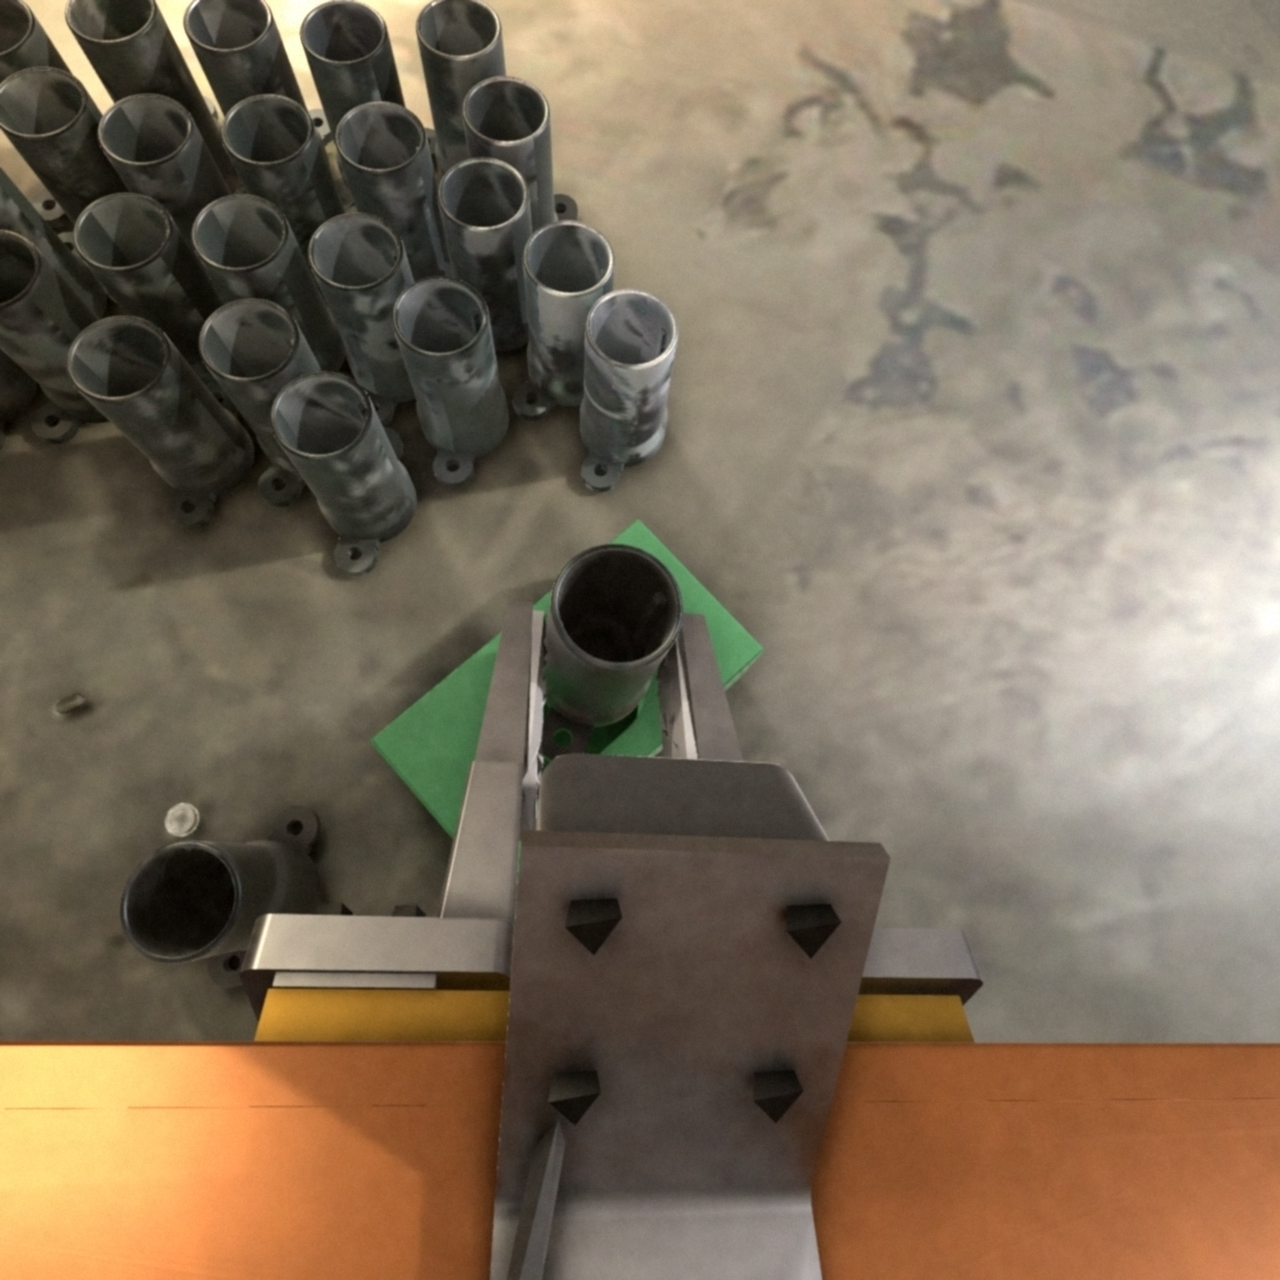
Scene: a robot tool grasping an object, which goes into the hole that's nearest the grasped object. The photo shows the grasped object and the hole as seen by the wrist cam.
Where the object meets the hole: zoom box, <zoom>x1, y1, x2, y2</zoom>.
<zoom>390, 560, 710, 880</zoom>
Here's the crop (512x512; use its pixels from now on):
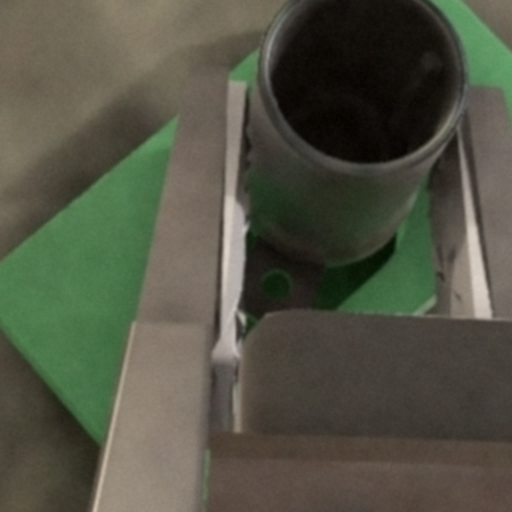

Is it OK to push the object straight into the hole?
Not yet. Tilt the object's tail end 4 deg left, pivoting on its lower end. Move the object 1.6 mm left. Then guide it straight in.

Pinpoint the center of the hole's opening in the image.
(310, 195)

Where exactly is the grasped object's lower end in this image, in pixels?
(323, 177)

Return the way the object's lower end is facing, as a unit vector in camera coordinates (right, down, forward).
[-0.15, 0.27, 0.95]

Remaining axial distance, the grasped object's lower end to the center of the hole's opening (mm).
Can't tell exactly when looking along the axis: roughly 0 to 17 mm. A side view would settle it.

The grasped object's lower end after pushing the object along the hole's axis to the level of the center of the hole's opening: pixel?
(322, 193)

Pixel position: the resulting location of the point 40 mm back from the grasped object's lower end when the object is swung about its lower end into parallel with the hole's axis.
(329, 89)
